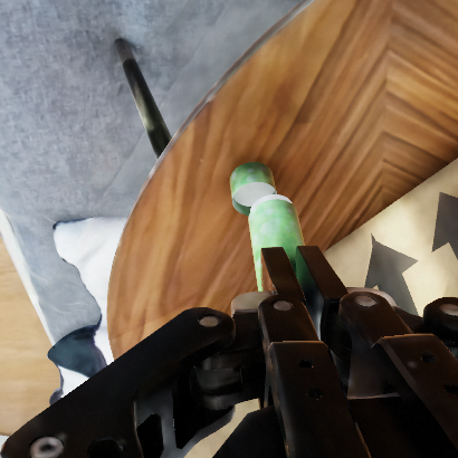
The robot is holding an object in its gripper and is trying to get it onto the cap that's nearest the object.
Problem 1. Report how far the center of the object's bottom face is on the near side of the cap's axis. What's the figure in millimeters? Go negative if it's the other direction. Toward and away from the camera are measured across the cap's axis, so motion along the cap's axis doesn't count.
6
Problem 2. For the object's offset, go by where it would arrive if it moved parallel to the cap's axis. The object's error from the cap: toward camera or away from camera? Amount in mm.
Toward camera, 6 mm.
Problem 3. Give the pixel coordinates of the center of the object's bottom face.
(271, 208)
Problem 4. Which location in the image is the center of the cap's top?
(253, 191)
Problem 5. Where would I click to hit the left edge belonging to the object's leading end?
(249, 212)
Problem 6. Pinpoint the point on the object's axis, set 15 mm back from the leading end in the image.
(276, 237)
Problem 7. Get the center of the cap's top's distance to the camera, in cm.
21.7 cm
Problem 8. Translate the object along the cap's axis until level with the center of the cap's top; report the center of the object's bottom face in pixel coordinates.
(264, 177)
